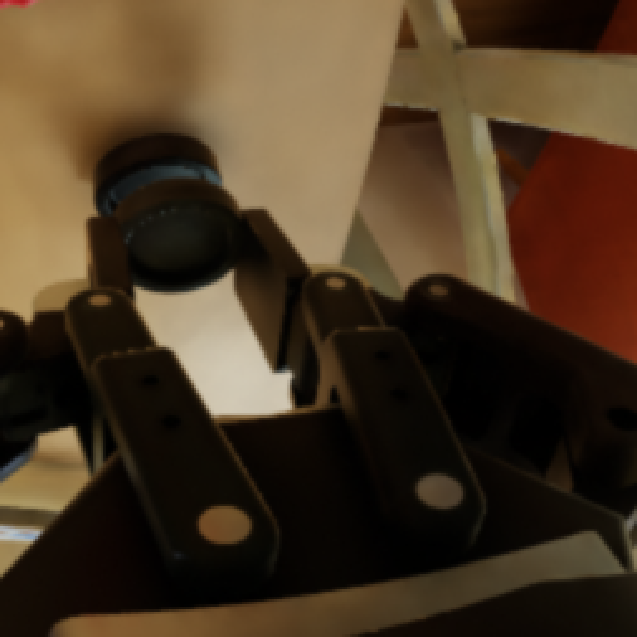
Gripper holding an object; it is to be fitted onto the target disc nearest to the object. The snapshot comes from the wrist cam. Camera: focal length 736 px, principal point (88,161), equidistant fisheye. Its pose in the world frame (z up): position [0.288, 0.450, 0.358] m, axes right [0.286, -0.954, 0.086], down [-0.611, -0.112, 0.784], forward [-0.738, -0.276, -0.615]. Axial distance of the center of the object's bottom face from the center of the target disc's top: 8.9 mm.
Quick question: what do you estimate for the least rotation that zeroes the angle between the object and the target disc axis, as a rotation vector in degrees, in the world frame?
[7, -11, 0]
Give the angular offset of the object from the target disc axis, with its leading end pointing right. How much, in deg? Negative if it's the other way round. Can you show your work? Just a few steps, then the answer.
Leading end at (175,226)
10 mm back along its center line: (180,258)
If it were straight, that would be at (182,263)
The difference has a component of 0.5 px left
At about 4.42 px/mm, that's 0.5 / 4.42 = 0.1 mm
Its back end leans asin(0.1 / 10) = 1° that way, so its leading end points right
Final answer: 1
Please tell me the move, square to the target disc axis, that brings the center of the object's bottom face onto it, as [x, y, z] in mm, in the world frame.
[-1.1, 2.4, 0.0]
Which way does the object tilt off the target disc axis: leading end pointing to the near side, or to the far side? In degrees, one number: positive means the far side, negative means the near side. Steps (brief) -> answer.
If it were straight, the object would be seen about 58° from end-on
It's seen about 45° from end-on
Its back end leans 58 - 45 = 13° to the near side, so its leading end points to the far side
Final answer: 13
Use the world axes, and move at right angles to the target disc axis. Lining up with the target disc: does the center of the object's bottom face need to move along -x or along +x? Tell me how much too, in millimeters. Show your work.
Move right ≈ -2.6 mm, along [0.46, -0.89, 0.00]
Move to the far side ≈ -0.1 mm, along [-0.89, -0.46, 0.00]
x: -2.6 × 0.46 + -0.1 × -0.89 = -1.1 mm
Final answer: 1.1 mm -x
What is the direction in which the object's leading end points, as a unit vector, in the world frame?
[-0.19, -0.11, -0.97]
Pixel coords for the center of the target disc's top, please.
(159,197)
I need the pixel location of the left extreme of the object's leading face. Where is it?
(109,238)
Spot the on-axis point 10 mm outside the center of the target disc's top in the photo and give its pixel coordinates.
(165,232)
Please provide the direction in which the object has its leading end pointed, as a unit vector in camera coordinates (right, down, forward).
[-0.03, -0.63, 0.77]
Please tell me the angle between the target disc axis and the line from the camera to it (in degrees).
56
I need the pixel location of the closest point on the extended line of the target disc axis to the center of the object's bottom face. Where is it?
(164,228)
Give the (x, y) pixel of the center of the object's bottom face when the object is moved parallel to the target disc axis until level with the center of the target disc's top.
(169,196)
